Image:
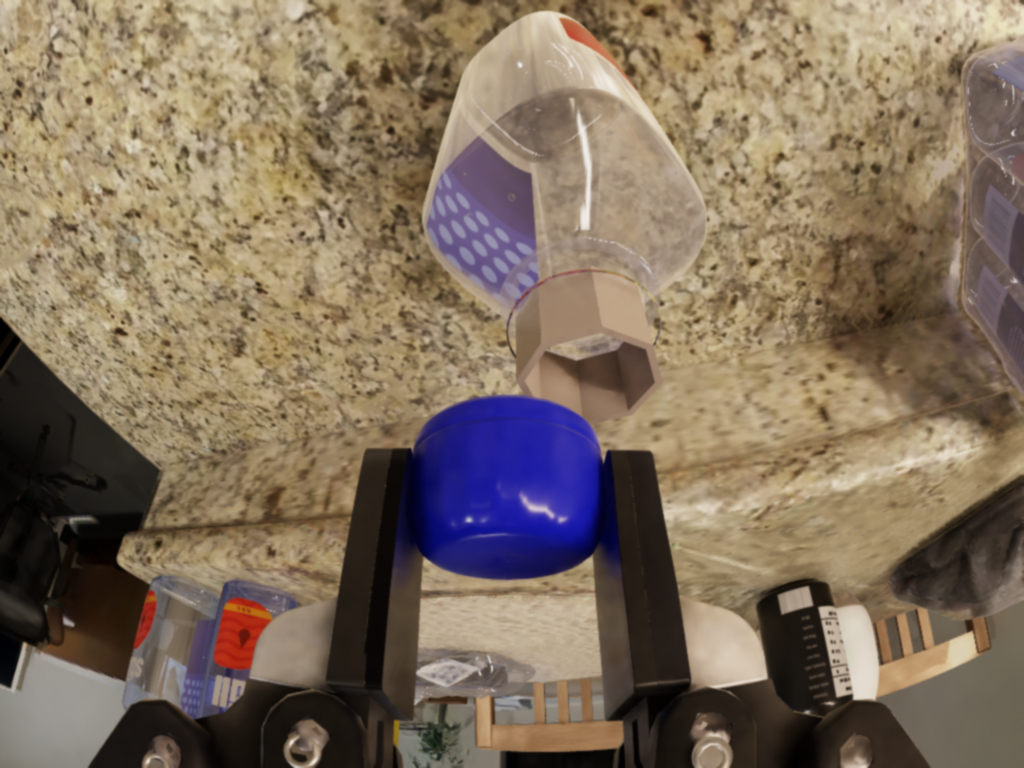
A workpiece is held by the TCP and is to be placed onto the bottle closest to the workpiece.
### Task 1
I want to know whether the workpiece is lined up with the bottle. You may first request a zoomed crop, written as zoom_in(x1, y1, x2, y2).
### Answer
zoom_in(280, 160, 850, 730)
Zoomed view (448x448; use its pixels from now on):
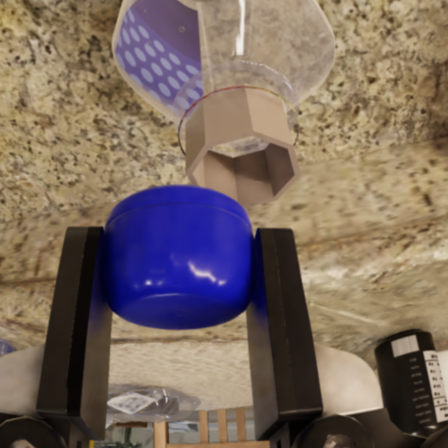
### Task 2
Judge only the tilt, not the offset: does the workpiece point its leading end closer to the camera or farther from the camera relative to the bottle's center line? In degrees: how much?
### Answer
4 deg closer
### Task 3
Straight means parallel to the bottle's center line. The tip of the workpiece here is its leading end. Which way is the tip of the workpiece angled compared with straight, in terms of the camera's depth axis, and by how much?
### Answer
Toward the camera, 4°
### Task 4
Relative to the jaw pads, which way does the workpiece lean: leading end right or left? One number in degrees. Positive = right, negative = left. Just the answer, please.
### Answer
0
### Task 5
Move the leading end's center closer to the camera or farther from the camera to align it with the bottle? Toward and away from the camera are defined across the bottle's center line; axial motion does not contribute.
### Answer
Closer
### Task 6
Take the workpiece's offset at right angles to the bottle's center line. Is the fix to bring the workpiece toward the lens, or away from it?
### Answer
Toward the lens, 3.1 mm.
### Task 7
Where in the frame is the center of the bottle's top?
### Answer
(244, 174)
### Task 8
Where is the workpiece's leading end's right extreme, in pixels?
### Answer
(249, 219)
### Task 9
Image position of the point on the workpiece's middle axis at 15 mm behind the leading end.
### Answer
(178, 287)
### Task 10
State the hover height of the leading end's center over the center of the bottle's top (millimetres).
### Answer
10.4
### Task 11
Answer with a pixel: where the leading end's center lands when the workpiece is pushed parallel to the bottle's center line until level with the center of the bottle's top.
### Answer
(178, 186)
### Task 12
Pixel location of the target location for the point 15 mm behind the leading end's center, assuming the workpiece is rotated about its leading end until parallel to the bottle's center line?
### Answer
(177, 285)
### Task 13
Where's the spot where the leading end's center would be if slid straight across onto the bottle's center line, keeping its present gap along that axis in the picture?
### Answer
(249, 211)
